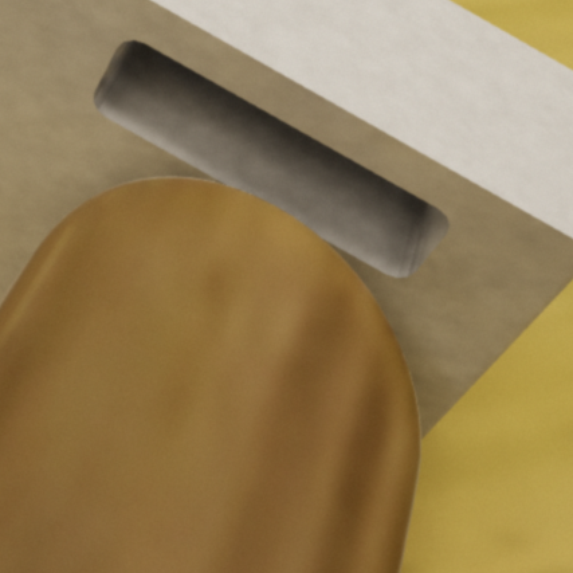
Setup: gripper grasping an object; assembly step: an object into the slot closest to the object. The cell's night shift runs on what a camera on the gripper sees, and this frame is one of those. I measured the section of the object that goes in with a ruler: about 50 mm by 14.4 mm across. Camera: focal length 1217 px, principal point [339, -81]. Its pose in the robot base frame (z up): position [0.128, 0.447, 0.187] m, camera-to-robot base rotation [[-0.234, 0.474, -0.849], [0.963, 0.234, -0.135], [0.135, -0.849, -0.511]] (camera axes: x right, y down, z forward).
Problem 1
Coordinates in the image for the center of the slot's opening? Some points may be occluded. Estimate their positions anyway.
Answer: [269, 162]
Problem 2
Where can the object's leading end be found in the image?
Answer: [270, 239]
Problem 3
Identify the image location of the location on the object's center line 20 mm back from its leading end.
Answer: [223, 357]
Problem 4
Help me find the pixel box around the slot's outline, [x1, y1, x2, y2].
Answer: [86, 32, 458, 284]
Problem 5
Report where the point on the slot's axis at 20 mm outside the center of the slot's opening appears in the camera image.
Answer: [222, 268]
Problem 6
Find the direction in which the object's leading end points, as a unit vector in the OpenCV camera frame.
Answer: [0.22, -0.45, 0.86]
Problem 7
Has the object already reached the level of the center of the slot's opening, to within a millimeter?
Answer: no
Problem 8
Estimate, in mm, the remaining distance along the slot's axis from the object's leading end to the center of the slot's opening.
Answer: 10.4 mm
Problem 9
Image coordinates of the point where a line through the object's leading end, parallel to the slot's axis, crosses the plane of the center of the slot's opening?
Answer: [291, 186]
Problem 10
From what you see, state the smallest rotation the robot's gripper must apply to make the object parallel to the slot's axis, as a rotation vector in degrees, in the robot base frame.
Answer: [0, 2, -1]
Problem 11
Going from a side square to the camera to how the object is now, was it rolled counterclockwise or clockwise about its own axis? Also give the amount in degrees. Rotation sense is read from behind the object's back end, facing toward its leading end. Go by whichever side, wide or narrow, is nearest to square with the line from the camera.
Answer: 14.9° clockwise
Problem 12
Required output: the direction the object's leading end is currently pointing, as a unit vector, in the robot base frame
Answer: [-1.00, -0.01, -0.03]
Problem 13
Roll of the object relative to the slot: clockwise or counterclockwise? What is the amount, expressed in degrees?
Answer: 5.6° clockwise
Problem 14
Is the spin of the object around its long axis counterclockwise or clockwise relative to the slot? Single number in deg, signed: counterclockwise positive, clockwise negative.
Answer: -5.6
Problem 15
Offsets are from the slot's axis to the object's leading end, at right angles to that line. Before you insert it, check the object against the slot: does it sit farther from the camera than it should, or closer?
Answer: Farther
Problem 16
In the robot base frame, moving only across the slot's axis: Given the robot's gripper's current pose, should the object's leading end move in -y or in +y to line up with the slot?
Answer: -y
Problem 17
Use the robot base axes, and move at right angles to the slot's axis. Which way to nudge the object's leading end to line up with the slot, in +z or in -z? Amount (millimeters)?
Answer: 3.1 mm +z
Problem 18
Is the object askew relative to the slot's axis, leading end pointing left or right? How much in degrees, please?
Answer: 0.2° left
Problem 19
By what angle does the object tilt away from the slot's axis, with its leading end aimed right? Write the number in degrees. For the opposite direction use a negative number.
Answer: -0.2
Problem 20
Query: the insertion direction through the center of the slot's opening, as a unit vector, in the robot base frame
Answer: [-1.00, 0.00, 0.00]
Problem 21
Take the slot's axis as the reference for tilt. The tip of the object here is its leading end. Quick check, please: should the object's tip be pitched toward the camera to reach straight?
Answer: Yes
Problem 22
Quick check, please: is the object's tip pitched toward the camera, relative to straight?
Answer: No
